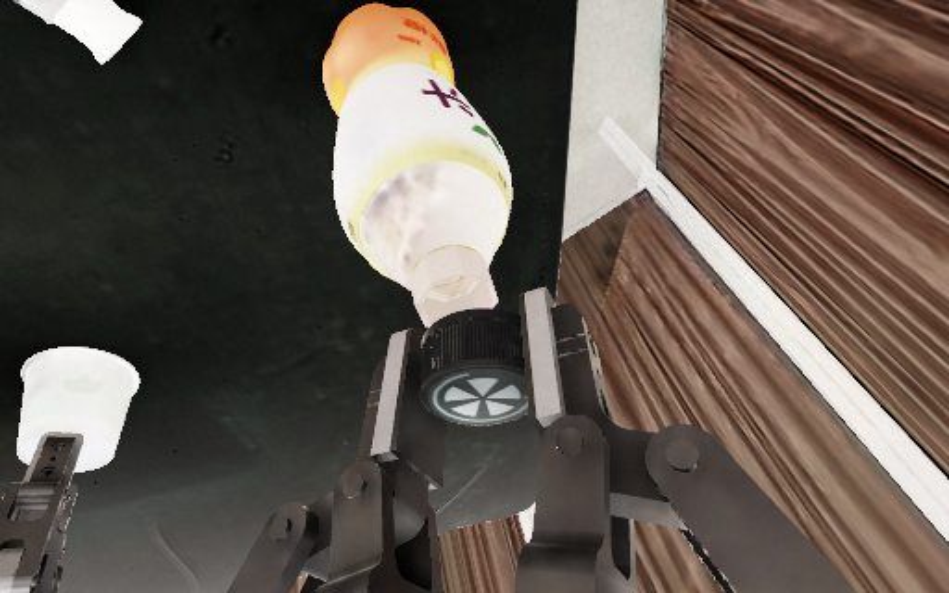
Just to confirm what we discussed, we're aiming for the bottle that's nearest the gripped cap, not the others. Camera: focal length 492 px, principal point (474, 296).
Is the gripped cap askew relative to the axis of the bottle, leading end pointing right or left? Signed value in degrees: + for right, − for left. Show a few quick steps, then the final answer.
Leading end at (480, 345)
10 mm back along its center line: (482, 377)
If it were straight, that would be at (490, 375)
The difference has a component of 8.8 px left
At about 3.92 px/mm, that's 8.8 / 3.92 = 2.2 mm
Its tail end leans asin(2.2 / 10) = 13° that way, so its leading end points right
Answer: 13
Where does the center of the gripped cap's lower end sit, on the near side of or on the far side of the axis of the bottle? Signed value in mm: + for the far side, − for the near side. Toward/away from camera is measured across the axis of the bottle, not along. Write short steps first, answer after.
Leading end at (480, 345), bottle at (457, 304)
Gap along the axis ≈ 20.9 mm
Pushed straight on, it lands at (463, 291)
Its miss has a component of 10.3 px to the near side
Scale that way ≈ 2.27 px/mm
Offset = 10.3 / 2.27 = 4.5 mm
Answer: -4.5
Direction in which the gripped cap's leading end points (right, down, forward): [-0.02, -0.75, 0.66]
